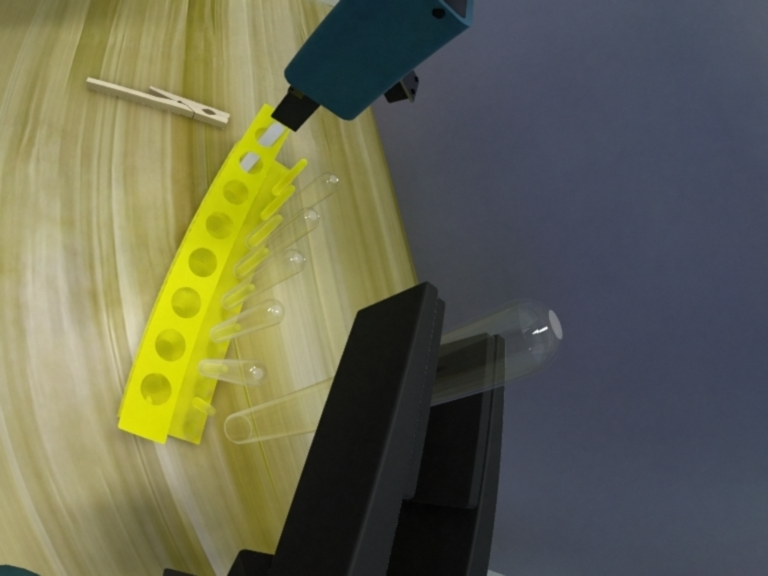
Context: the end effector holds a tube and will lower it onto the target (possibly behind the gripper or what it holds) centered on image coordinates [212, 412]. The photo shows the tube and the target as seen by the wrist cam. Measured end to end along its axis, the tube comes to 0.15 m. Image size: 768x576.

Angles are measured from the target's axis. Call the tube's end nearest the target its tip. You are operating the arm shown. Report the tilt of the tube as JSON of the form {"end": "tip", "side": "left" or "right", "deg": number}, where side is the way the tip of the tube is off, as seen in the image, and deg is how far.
{"end": "tip", "side": "left", "deg": 5}
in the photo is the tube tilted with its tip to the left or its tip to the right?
left
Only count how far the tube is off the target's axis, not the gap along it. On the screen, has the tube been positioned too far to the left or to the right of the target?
It has been positioned too far to the left.
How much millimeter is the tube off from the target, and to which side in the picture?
4.4 mm to the left
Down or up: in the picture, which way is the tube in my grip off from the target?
up
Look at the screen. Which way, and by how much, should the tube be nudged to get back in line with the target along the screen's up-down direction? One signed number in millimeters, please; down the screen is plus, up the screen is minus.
+1.5 mm
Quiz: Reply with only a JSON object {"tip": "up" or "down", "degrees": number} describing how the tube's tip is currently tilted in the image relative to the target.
{"tip": "down", "degrees": 13}
